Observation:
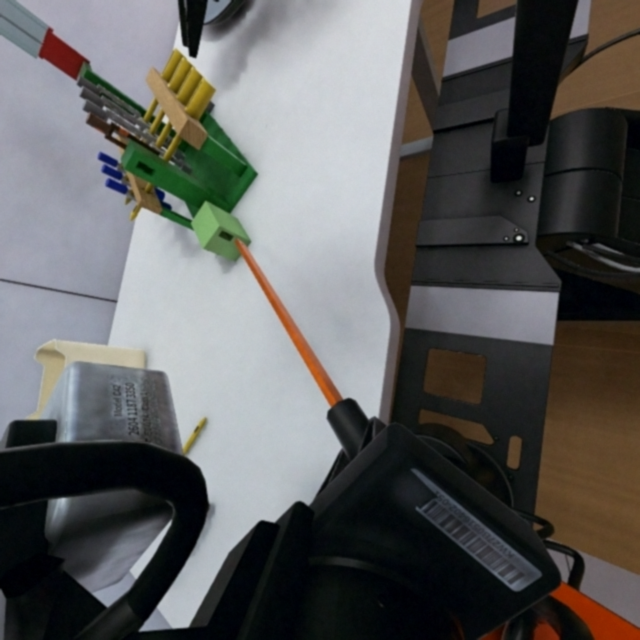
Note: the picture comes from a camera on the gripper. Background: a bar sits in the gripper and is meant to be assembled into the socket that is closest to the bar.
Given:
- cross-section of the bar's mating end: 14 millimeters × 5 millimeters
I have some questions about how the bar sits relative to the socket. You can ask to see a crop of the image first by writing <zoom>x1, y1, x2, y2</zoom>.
<zoom>180, 200, 280, 300</zoom>
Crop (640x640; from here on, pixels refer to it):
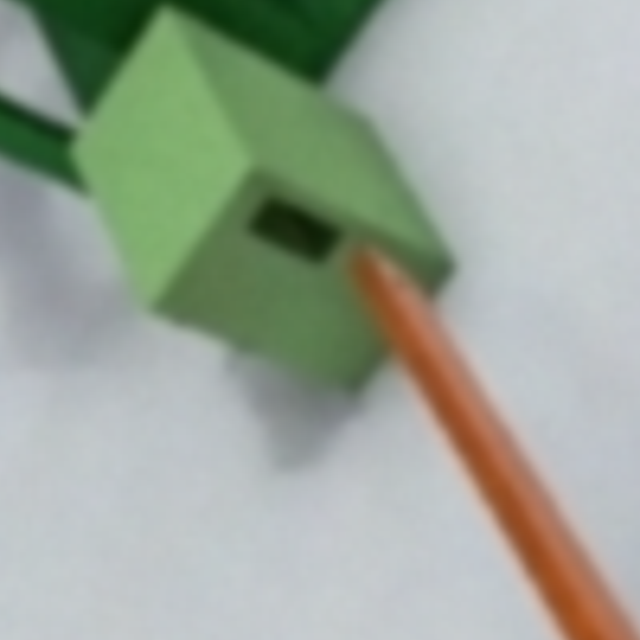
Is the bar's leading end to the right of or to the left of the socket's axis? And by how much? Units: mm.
10.2 mm right
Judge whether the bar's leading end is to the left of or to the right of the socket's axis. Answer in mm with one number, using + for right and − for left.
10.2
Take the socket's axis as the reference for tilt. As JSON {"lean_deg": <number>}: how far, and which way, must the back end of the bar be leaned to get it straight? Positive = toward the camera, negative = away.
{"lean_deg": -14}
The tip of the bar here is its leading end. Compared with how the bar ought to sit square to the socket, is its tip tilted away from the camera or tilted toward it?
Away from the camera
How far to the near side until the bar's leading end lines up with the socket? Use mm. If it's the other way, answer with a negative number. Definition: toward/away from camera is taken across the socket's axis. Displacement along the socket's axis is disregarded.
-0.7
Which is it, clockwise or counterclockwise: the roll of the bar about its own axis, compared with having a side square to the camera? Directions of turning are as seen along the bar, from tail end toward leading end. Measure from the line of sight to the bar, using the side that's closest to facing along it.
Counterclockwise
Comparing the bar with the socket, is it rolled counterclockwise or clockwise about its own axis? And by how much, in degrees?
8 degrees clockwise
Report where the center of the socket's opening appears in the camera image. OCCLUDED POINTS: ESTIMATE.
(295, 231)
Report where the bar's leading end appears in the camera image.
(367, 250)
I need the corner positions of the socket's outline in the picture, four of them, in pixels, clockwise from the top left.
(269, 193), (347, 231), (320, 267), (242, 230)
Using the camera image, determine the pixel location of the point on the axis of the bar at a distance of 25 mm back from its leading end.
(401, 307)
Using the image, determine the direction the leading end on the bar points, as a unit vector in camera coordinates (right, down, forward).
[-0.44, -0.60, 0.67]
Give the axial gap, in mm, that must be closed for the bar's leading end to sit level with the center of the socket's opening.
14.7 mm
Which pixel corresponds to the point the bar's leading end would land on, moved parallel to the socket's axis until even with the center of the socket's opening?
(341, 205)
